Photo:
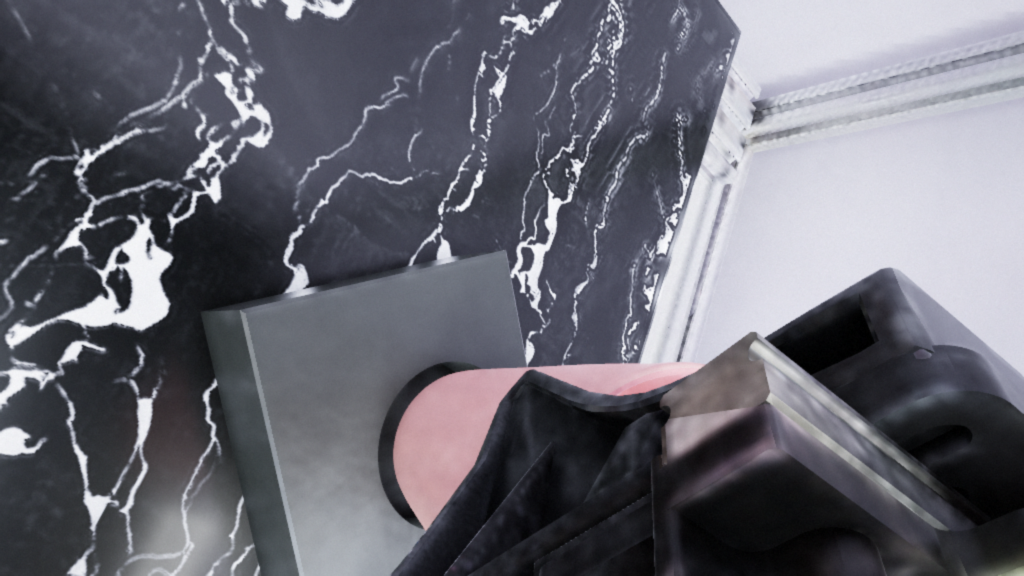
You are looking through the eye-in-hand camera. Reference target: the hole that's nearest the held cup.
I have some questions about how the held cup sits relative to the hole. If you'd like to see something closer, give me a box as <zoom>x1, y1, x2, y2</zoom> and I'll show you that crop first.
<zoom>290, 266, 600, 576</zoom>
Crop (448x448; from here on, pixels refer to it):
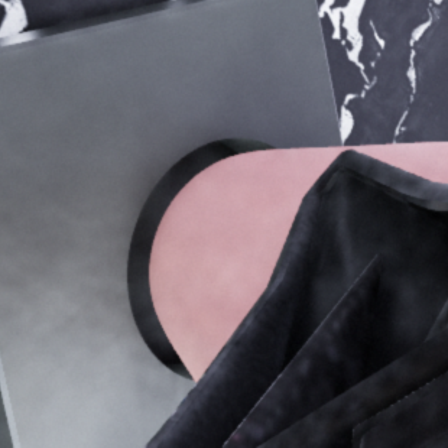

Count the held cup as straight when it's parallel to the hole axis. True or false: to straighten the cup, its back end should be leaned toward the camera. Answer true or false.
false

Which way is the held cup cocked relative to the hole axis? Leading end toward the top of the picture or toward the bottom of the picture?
up

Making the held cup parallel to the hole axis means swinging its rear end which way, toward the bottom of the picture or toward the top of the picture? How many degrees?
up, 6 degrees

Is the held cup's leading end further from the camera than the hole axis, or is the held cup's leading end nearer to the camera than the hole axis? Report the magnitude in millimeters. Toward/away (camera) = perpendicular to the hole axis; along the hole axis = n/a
0 mm

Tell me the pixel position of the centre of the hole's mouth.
(233, 259)

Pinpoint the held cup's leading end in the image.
(255, 261)

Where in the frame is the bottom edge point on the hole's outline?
(205, 383)

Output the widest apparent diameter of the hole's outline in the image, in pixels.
248 px

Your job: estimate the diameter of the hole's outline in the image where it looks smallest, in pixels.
194 px

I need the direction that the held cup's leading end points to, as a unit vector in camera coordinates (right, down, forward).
[-0.43, 0.01, 0.90]

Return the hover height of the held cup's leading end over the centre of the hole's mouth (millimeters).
10 mm

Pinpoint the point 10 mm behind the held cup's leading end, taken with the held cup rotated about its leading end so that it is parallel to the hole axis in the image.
(278, 266)

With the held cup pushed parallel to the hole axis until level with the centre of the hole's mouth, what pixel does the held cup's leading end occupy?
(234, 257)

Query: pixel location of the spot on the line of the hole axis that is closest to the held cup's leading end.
(255, 263)
